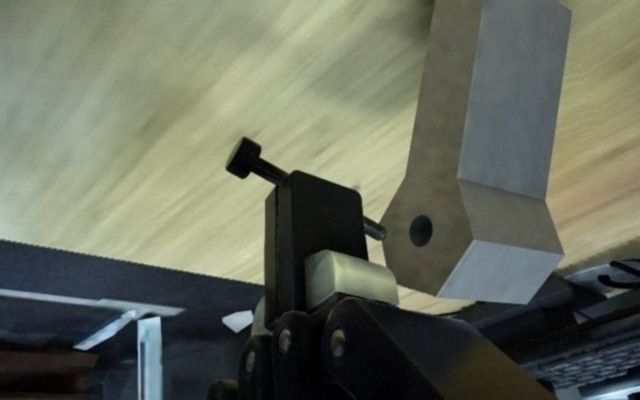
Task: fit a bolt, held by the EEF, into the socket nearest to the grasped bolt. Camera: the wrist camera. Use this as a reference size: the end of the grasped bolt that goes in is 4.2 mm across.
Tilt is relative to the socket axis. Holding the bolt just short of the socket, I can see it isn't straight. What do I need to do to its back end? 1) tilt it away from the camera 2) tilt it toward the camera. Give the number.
2
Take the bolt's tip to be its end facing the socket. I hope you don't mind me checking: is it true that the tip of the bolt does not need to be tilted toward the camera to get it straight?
Yes
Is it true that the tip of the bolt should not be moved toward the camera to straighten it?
Yes
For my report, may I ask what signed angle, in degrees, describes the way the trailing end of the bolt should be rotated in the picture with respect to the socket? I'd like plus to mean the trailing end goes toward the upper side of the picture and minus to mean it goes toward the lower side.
-18°
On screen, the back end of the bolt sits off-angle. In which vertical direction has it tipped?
Up
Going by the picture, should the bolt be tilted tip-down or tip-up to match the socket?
tip-up
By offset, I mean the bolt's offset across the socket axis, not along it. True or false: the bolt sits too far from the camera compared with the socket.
True
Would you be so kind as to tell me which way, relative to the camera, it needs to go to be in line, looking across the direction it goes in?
Toward the camera
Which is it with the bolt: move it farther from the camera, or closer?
Move it closer to the camera, 2 mm.
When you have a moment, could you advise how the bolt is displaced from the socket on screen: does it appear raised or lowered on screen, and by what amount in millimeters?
Lowered, 3 mm
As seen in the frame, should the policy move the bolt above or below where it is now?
Above
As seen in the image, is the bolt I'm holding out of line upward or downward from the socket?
downward
